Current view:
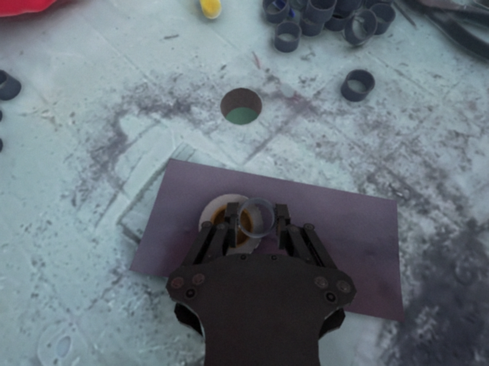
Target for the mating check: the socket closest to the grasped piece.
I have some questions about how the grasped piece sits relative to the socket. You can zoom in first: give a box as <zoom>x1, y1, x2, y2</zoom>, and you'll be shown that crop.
<zoom>190, 150, 350, 310</zoom>
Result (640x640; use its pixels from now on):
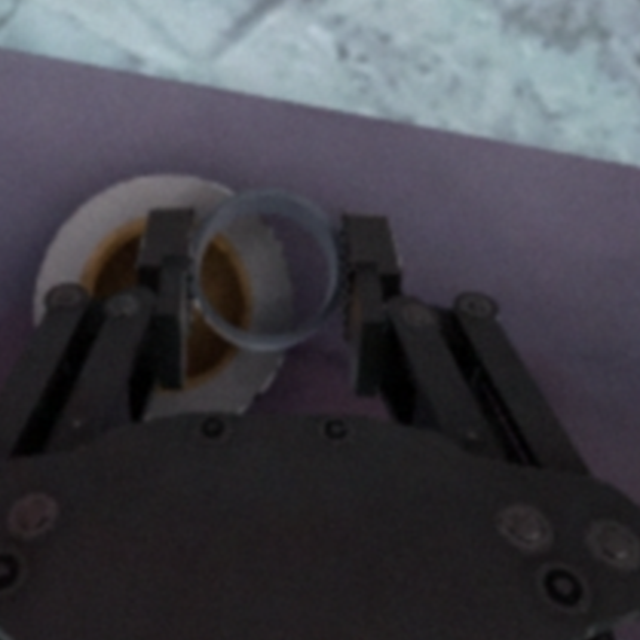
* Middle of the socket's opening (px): [164, 301]

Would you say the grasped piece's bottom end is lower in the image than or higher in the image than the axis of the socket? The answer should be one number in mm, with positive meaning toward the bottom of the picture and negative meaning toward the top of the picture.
-4.9

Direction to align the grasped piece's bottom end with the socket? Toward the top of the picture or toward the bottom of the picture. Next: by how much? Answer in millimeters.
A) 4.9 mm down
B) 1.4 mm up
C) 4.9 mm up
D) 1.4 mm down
A
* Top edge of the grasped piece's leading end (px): [263, 204]
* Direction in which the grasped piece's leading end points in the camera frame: [0.01, 0.31, 0.95]
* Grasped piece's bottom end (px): [264, 275]
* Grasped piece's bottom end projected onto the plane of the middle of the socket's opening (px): [264, 277]

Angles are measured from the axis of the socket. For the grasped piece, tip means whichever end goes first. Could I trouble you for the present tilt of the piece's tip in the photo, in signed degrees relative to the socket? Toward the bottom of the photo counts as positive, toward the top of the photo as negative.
+4°

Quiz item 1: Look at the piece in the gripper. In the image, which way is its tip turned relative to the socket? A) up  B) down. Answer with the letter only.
B
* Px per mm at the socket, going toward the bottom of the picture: 4.9
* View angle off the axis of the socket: 6°
